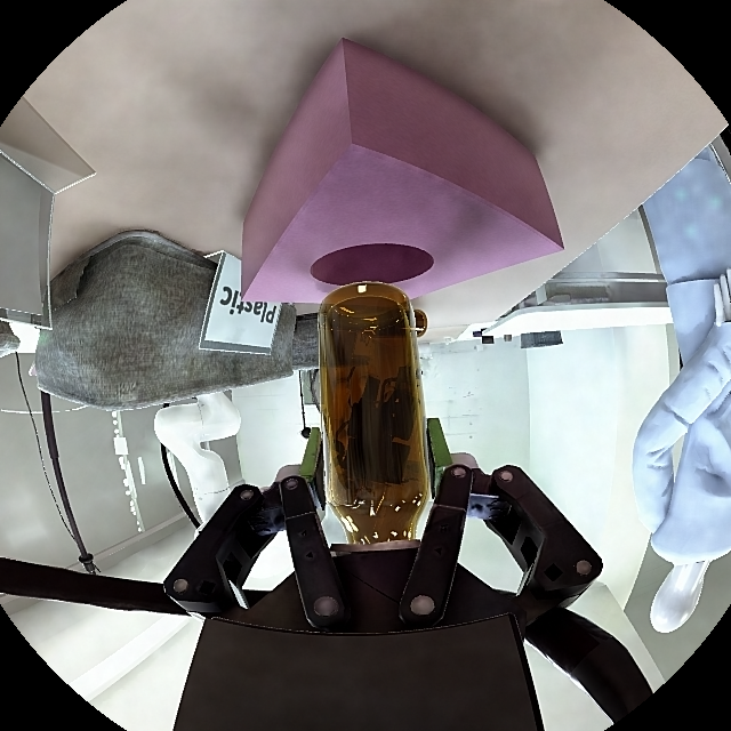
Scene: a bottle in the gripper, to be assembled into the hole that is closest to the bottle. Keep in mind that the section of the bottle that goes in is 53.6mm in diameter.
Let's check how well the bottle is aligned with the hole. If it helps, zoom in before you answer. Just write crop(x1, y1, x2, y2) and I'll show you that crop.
crop(190, 200, 630, 640)
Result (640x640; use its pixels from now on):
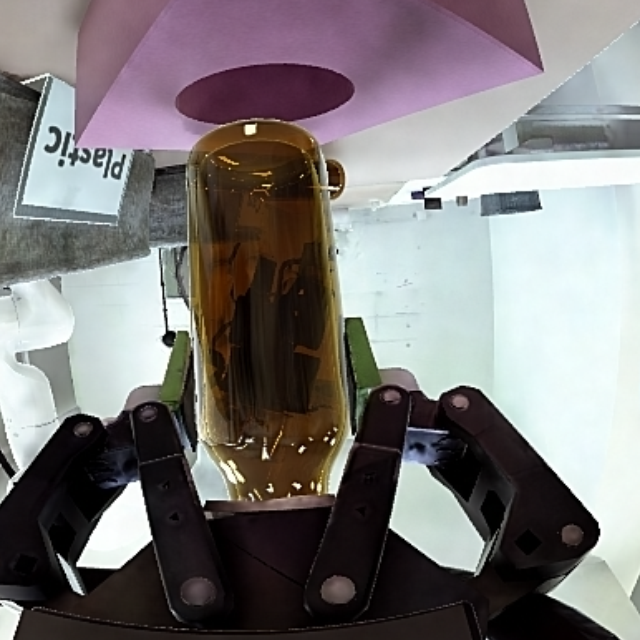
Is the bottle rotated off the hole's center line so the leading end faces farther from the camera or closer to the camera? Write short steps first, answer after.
If it were straight, the bottle would be seen about 77° from end-on
It's seen about 62° from end-on
Its back end leans 77 - 62 = 15° closer to the camera, so its leading end points farther from the camera
Answer: farther
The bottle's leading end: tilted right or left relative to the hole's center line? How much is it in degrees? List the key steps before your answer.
Leading end at [254, 149]
50 mm back along its center line: [264, 275]
If it were straight, that would be at [264, 277]
The difference has a component of 0.0 px left
At about 2.72 px/mm, that's 0.0 / 2.72 = 0.0 mm
Its back end leans asin(0.0 / 50) = 0° that way
Answer: 0°
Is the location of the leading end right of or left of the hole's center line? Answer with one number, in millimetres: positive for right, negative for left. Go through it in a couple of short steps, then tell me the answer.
Leading end at [254, 149], hole at [264, 100]
Gap along the axis ≈ 9.2 mm
Pushed straight in, it lands at [252, 126]
Its miss has a component of 14.3 px left
Scale that way ≈ 2.78 px/mm
Offset = 14.3 / 2.78 = 5.1 mm
Answer: -5.1
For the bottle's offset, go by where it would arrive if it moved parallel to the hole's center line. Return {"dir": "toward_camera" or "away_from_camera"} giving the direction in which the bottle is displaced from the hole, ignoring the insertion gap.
{"dir": "away_from_camera"}
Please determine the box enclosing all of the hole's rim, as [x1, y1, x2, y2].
[175, 63, 354, 125]
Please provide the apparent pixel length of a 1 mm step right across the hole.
3.1
